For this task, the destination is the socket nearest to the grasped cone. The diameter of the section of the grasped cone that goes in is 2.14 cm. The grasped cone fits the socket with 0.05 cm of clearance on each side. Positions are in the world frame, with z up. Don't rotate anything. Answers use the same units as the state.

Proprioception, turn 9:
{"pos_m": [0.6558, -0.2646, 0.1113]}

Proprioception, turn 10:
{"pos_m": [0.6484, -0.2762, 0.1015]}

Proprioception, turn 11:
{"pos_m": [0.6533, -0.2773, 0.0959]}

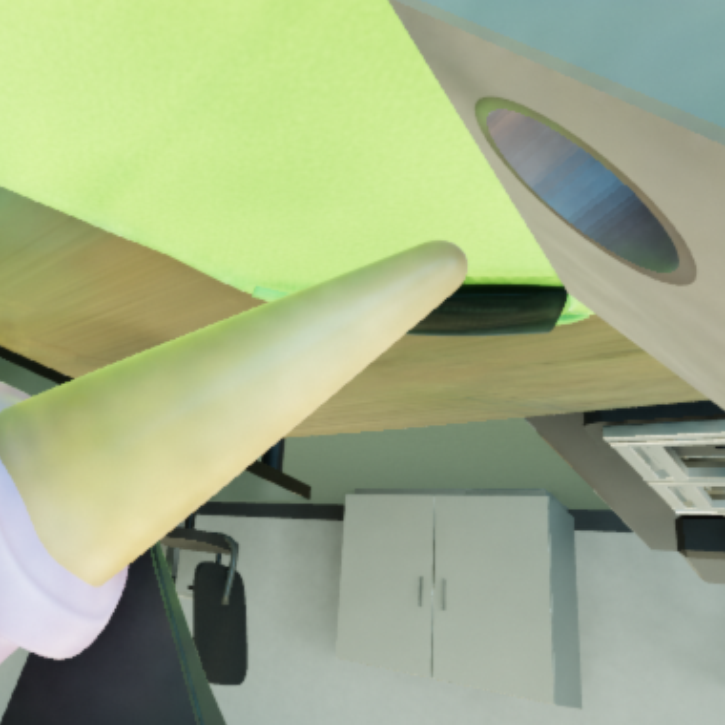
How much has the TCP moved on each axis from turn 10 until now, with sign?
[0.0049, -0.0011, -0.0056]
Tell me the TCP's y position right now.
-0.2773 m
